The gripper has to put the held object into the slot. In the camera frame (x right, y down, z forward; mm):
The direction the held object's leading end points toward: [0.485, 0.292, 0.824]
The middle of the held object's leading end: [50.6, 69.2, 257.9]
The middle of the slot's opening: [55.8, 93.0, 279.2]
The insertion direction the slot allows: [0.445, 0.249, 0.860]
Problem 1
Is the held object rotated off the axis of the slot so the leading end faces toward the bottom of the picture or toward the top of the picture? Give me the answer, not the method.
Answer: Down

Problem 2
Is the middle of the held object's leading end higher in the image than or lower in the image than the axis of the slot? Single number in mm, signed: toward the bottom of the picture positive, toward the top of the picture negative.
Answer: -16.9

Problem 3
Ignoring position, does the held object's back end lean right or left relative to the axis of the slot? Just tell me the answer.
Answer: Left

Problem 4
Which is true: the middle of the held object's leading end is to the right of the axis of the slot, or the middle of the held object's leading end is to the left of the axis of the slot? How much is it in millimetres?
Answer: 7.5 mm right
